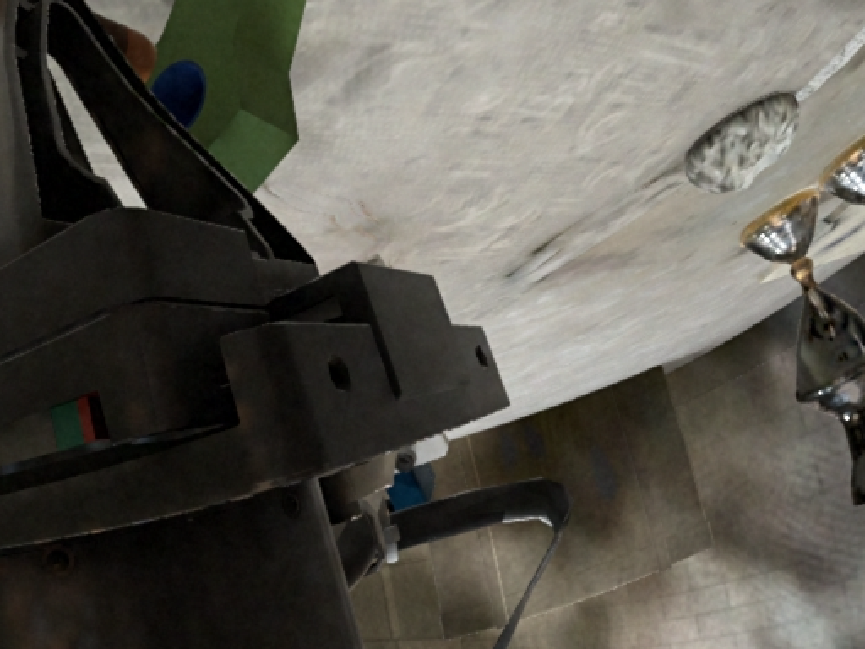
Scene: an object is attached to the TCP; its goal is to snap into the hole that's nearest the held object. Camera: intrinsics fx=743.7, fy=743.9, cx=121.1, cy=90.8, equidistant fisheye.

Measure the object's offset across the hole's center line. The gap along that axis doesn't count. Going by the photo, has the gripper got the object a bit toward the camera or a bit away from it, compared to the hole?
A bit toward the camera, 3.8 mm.
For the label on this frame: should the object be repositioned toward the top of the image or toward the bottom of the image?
Bottom
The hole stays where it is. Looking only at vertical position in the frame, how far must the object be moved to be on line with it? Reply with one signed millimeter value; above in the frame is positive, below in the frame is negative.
-3.3 mm
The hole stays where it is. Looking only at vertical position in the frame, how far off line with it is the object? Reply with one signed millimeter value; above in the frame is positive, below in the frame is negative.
+3.3 mm
